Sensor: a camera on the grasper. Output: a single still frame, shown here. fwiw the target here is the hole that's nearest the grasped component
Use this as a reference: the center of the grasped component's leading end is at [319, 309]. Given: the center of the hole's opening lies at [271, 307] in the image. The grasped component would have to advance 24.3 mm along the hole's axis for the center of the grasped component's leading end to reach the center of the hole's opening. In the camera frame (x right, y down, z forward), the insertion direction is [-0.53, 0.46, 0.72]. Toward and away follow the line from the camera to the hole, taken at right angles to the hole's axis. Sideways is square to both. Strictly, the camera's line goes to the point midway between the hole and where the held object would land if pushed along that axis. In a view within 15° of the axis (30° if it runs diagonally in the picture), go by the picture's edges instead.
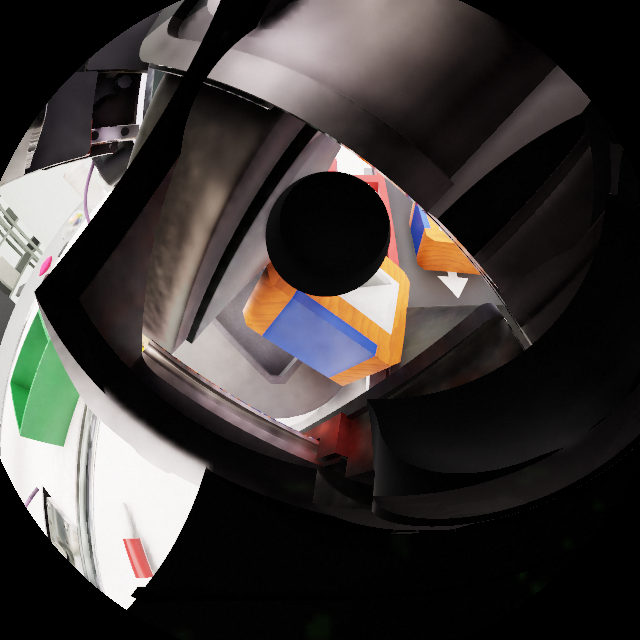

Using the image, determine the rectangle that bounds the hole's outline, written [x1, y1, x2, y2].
[195, 252, 333, 382]

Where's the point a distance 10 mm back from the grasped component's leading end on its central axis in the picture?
[329, 300]

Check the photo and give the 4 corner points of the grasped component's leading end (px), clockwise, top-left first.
[294, 244], [374, 304], [350, 390], [236, 319]

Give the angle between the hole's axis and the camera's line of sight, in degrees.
39 degrees

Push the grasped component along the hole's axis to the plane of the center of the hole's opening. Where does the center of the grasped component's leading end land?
[297, 330]

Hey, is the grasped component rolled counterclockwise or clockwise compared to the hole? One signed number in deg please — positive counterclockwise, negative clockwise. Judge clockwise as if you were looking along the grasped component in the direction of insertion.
14

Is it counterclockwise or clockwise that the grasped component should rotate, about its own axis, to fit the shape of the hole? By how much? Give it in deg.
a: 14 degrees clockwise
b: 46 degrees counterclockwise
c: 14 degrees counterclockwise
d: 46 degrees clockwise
a

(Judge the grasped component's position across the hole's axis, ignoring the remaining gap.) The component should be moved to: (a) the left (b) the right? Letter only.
a

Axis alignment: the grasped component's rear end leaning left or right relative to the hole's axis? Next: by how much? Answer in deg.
0 degrees

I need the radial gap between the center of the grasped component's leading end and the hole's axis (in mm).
20.5 mm
